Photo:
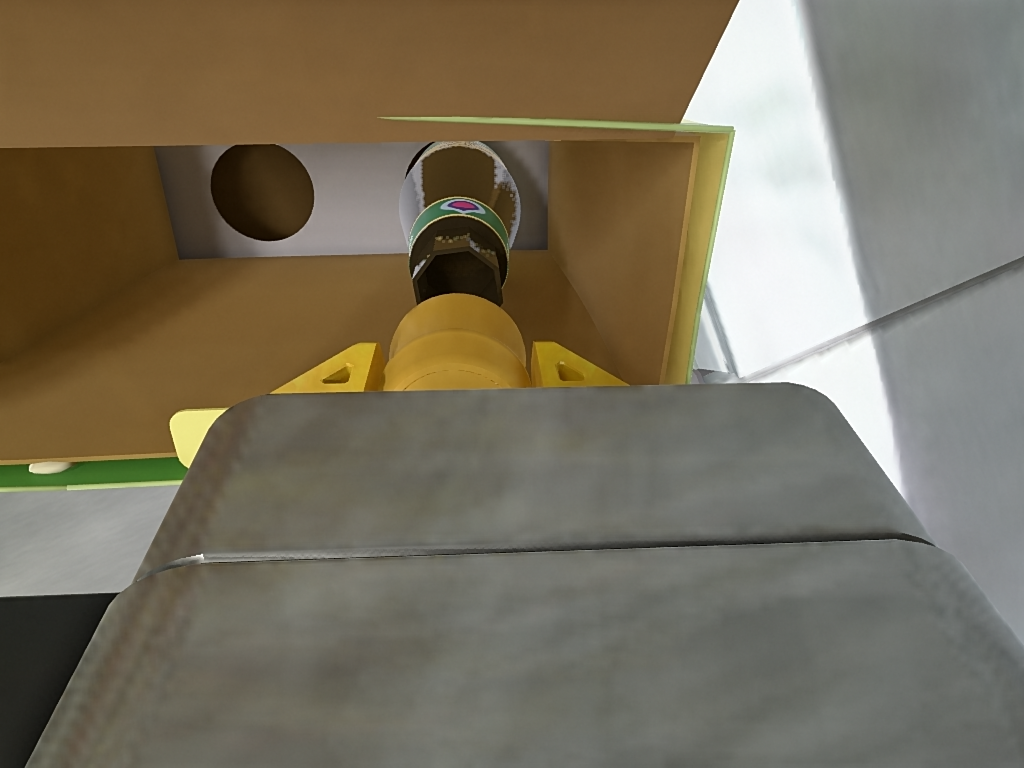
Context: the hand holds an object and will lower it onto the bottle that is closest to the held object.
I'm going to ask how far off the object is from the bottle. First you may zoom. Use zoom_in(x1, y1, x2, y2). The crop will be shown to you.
zoom_in(340, 200, 590, 450)
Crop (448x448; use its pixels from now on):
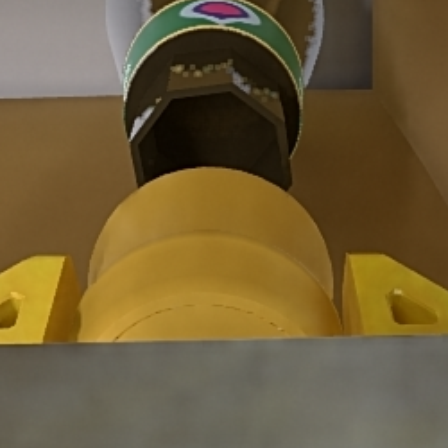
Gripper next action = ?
Swing the object's rear end 3° nearer to the camera, pivoting on its leading end. Move the object 5.9 mm nearer to the camera. Then slide it straight on.
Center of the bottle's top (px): (212, 163)
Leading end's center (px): (212, 279)
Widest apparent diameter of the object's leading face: 239 px
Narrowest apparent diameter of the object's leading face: 214 px
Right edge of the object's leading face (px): (331, 284)
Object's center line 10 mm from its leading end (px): (210, 312)
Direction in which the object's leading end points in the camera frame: [-0.05, -0.47, 0.88]
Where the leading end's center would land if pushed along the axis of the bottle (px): (213, 196)
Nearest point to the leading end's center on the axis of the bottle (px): (209, 240)
